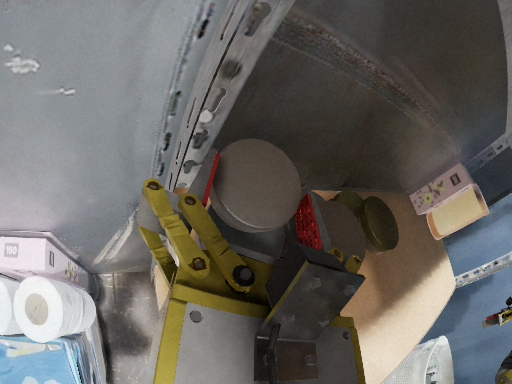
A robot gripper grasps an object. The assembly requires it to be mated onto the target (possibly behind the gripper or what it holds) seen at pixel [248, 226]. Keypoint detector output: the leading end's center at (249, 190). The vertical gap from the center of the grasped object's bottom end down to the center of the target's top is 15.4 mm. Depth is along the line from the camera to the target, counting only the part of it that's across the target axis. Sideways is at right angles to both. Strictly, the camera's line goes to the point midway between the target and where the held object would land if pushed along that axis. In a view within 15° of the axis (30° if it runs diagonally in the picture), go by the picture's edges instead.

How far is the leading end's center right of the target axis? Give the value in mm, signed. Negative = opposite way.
-23
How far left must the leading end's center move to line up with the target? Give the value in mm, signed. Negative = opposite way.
-23
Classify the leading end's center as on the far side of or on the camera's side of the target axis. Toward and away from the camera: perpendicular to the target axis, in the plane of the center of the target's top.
Far side
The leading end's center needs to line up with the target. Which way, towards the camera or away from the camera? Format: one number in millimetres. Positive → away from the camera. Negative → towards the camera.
-18
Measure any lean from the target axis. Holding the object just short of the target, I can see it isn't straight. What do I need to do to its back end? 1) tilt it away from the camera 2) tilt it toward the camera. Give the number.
1
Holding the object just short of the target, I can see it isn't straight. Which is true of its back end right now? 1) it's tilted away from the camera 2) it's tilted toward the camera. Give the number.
2
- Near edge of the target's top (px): (220, 256)
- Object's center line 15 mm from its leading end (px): (256, 184)
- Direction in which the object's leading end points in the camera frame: [-0.41, 0.30, 0.86]
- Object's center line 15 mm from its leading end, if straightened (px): (257, 181)
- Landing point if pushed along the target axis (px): (242, 198)
